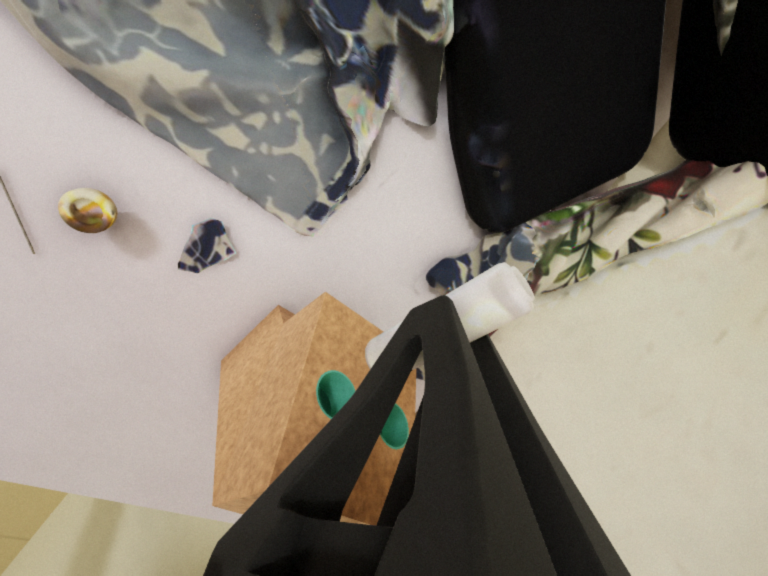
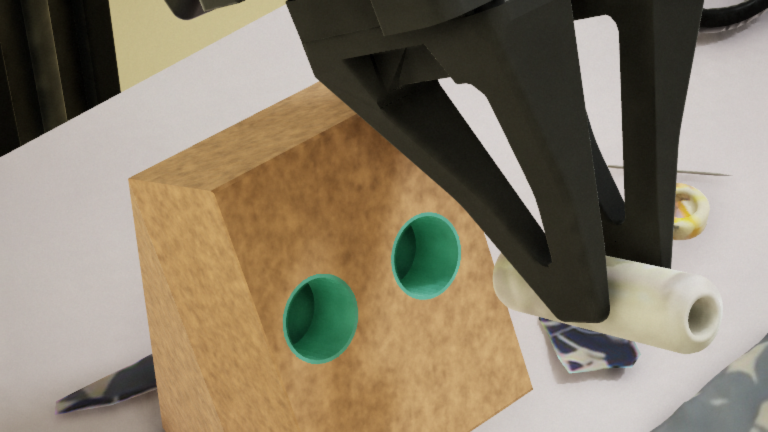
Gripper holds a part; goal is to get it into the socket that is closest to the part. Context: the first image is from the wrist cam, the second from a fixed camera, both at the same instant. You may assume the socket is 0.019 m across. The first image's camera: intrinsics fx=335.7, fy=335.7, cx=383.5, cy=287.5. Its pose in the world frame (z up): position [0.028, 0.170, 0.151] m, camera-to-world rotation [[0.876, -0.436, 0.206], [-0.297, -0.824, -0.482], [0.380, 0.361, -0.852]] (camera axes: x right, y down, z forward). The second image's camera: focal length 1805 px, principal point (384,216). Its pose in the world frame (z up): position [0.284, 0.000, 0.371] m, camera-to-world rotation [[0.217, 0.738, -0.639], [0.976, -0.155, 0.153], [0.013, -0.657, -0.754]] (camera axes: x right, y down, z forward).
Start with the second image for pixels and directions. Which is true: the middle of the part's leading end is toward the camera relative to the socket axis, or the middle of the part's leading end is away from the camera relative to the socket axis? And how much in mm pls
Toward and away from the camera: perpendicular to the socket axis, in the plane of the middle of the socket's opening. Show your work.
The second image: leading end at (514,273), socket at (426,256)
The first image: leading end at (377,361), socket at (337,395)
Let g be the gap along the axis, d the offset away from the second image's camera, and s the offset downward in the second image
s ≈ 0.4 mm
In the second image it looks 20.1 mm out along the axis: 0.62 g + 0.79 d = 20.1
In the first image it looks 17.5 mm out along the axis: 0.67 g - 0.17 d + 0.72 s = 17.5
Solving: g = 26.8 mm, d = 4.4 mm
Answer: away, 4.4 mm
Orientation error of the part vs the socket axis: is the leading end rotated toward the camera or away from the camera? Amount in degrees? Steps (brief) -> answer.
If it were straight, the part would be seen about 41° from end-on
It's seen about 42° from end-on
Its rear end leans 42 - 41 = 1° away from the camera, so its leading end points toward the camera
Answer: toward, 1°
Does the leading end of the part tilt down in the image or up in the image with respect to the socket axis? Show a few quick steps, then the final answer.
Leading end at (514,273)
50 mm back along its center line: (673,310)
If it were straight, that would be at (672,301)
The difference has a component of 9.1 px down in the image
At about 4.91 px/mm, that's 9.1 / 4.91 = 1.9 mm
Its rear end leans asin(1.9 / 50) = 2° that way, so its leading end points up in the image
Answer: up
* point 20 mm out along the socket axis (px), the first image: (370,379)
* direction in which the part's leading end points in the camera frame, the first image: [-0.71, 0.49, 0.51]
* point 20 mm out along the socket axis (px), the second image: (480,265)
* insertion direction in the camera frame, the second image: [-0.59, -0.09, 0.80]
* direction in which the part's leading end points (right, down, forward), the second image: [-0.59, -0.13, 0.80]
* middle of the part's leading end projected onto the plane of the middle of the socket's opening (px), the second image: (441,260)
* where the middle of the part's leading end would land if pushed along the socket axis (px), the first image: (332,385)
